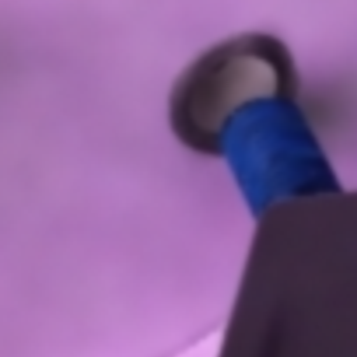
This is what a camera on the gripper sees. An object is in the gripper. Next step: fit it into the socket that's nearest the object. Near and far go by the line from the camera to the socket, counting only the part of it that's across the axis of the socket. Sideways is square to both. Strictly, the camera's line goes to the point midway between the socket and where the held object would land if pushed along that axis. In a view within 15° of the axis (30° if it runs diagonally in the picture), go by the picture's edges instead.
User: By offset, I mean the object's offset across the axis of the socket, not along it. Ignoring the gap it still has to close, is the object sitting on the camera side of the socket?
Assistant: No
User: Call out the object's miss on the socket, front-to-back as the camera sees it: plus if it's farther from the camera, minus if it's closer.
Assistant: +2 mm
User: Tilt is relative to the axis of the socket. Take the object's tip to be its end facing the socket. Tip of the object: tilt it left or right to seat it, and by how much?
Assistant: Left by 6°
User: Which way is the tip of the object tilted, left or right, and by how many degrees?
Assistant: Right, 6 degrees
